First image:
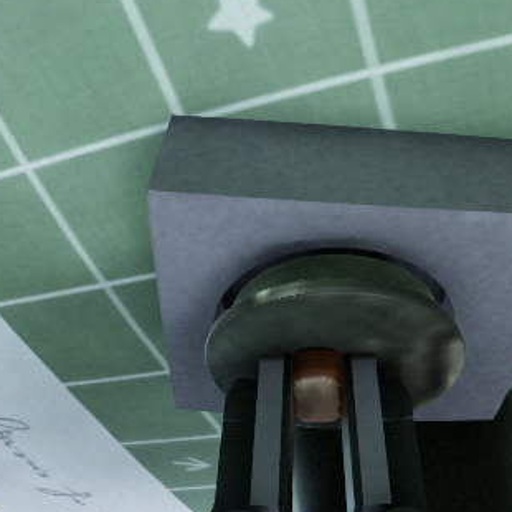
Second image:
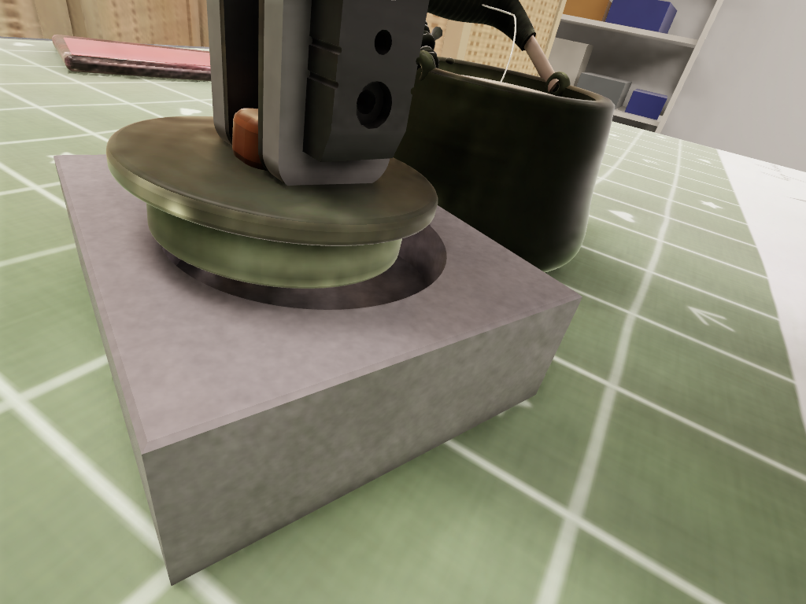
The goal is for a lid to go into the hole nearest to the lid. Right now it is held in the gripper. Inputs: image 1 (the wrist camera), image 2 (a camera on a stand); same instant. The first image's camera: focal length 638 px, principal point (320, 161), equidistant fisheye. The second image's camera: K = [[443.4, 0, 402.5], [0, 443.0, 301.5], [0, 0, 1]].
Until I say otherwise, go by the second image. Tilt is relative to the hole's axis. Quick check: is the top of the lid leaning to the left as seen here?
No.
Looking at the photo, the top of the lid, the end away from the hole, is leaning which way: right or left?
right
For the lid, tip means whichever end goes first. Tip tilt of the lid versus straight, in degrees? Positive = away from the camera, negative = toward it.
-2°
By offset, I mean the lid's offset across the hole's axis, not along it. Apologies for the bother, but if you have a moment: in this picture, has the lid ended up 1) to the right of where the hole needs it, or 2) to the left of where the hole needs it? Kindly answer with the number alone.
2
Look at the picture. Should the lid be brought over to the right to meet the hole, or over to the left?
right
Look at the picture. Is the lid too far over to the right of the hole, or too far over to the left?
left
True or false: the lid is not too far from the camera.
True
